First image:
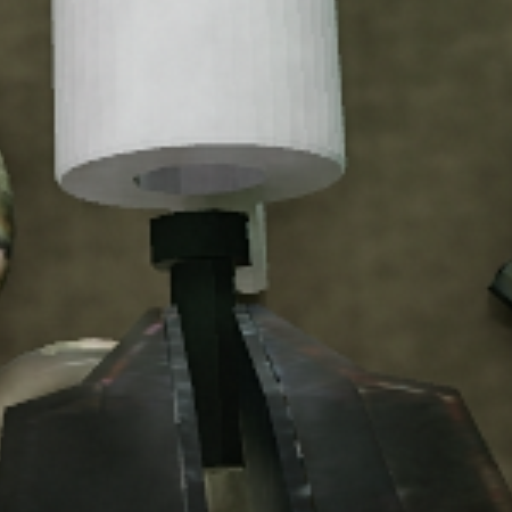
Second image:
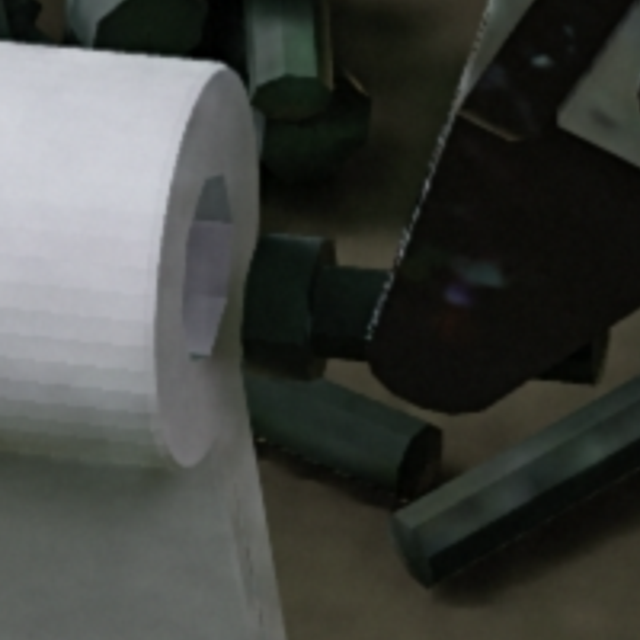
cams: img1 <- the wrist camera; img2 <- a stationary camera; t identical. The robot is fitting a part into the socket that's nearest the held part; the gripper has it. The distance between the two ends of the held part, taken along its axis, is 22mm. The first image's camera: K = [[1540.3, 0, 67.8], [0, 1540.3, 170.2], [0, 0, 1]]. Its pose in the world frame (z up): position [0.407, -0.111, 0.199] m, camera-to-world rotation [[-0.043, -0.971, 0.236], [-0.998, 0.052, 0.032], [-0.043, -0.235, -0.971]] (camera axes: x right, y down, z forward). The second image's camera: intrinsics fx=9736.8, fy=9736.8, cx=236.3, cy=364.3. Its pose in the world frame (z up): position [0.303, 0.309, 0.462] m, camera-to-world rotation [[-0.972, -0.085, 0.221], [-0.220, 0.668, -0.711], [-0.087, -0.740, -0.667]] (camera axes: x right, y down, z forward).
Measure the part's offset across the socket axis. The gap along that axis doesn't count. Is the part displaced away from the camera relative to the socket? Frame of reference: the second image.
Yes
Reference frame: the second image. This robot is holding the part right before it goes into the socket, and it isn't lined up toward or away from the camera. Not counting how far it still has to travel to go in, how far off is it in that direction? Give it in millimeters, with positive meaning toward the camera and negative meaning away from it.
-1.7 mm
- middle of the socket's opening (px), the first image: (200, 179)
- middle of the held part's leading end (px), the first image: (199, 219)
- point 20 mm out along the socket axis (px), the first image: (209, 412)
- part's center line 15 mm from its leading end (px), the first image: (208, 391)
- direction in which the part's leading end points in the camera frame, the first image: [-0.03, -0.97, 0.23]
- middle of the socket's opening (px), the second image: (207, 267)
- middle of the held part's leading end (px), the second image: (258, 304)
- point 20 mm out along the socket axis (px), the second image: (525, 299)
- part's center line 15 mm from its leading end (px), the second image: (497, 328)
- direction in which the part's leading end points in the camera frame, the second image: [-0.97, -0.10, 0.22]
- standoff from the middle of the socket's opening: 3.0 mm
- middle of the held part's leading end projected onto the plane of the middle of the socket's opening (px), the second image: (211, 299)
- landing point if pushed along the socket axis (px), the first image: (198, 186)
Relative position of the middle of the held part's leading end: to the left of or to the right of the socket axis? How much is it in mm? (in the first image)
0.2 mm left
